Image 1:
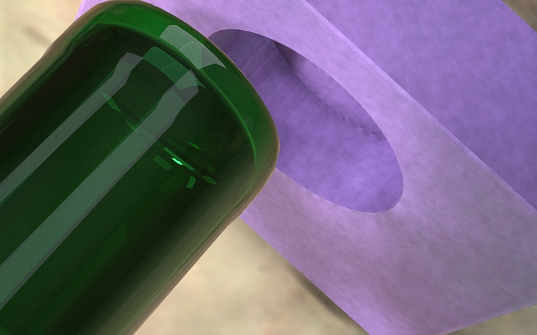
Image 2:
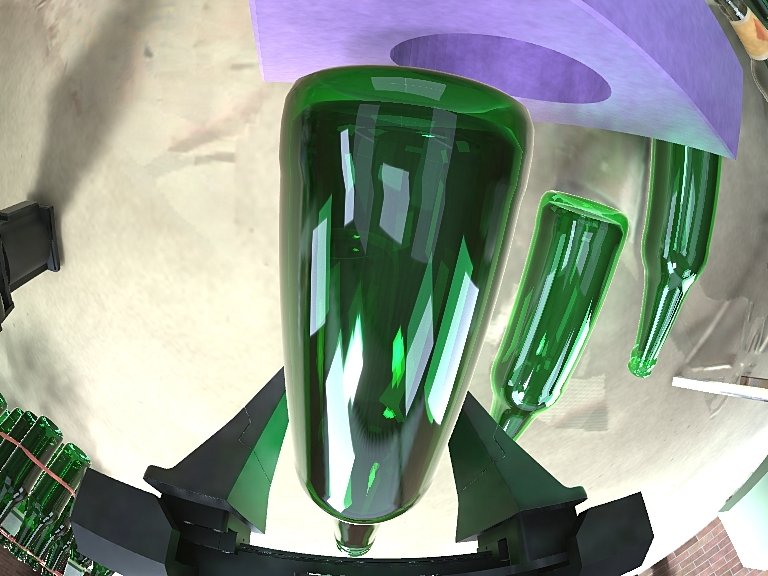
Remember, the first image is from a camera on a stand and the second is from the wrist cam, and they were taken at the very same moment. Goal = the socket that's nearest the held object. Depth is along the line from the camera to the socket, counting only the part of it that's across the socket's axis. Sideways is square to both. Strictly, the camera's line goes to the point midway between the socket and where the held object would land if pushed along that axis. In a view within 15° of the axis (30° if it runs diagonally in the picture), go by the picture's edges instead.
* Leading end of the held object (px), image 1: (193, 80)
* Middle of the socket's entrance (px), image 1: (299, 124)
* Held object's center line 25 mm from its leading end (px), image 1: (132, 145)
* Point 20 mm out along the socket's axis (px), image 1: (254, 175)
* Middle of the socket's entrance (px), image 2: (500, 73)
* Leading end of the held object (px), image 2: (412, 88)
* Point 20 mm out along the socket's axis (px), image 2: (492, 133)
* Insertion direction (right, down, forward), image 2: [0.11, -0.90, -0.42]
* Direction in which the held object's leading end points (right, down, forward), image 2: [0.11, -0.90, -0.43]
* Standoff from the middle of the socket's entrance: 12.2 mm
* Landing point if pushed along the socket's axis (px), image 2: (418, 47)
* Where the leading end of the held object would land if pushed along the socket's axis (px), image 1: (221, 50)

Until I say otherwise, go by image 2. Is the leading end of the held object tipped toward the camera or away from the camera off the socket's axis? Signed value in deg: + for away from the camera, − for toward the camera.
0

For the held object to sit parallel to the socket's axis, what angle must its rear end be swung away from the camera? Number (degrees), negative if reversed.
0

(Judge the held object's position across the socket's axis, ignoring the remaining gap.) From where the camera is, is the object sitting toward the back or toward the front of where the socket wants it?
front

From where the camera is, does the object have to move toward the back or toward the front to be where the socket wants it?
back
